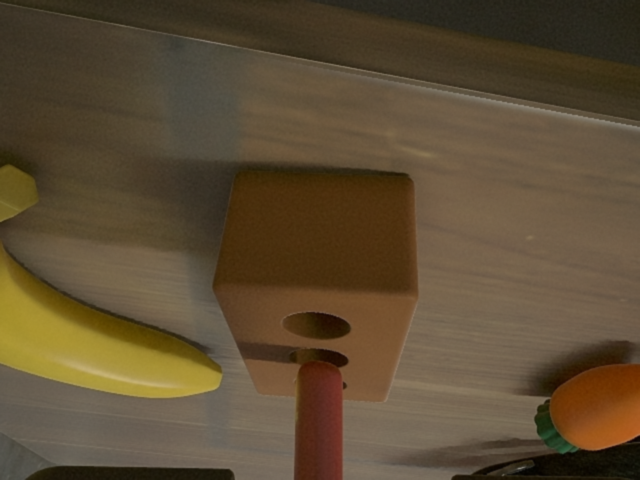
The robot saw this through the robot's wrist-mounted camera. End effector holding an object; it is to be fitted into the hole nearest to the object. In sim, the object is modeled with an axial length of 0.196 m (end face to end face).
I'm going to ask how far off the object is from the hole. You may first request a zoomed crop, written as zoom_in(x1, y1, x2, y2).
zoom_in(240, 300, 420, 480)
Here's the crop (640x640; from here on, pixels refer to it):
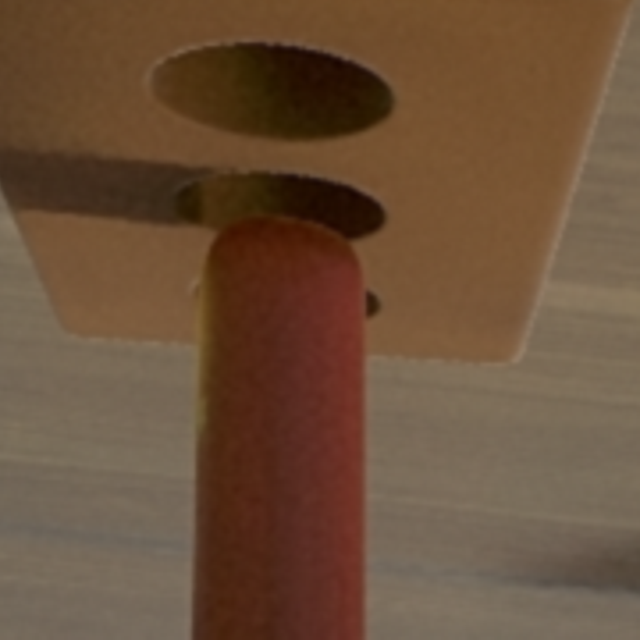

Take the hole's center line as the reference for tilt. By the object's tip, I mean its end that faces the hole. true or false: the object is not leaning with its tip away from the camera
false

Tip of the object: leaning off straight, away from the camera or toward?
Away

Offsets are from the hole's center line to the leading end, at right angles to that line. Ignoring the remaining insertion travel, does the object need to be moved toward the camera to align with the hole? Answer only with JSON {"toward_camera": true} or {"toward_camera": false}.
{"toward_camera": false}

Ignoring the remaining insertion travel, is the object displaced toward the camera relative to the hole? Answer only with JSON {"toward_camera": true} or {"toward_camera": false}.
{"toward_camera": true}
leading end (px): (282, 226)
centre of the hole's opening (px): (278, 210)
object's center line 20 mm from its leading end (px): (262, 445)
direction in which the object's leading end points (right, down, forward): [0.09, -0.80, 0.59]
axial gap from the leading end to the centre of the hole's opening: 2.3 mm
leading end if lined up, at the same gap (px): (277, 233)
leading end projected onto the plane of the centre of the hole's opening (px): (284, 203)
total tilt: 4 degrees
